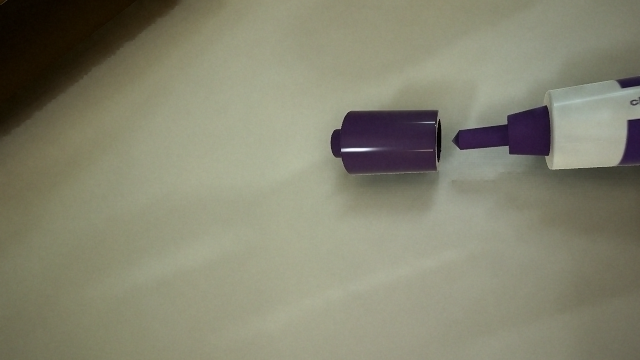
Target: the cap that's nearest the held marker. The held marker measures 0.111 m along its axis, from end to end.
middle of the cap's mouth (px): (439, 140)
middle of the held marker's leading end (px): (451, 141)
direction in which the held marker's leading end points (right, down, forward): [-0.84, 0.04, 0.54]
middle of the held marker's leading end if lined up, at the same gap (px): (451, 140)
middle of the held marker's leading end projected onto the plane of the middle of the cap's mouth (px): (438, 141)
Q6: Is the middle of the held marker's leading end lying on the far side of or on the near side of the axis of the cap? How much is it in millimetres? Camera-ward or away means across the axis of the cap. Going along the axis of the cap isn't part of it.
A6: Unclear from this view: probably between 8.0 mm to the near side and 3.0 mm to the far side. I'd look again from closer, or from another side.
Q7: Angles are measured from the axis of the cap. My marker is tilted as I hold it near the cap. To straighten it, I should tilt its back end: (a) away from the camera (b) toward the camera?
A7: a
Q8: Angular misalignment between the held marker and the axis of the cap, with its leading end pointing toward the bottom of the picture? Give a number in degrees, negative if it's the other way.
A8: 5
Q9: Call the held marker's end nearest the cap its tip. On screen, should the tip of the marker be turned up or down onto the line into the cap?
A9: up
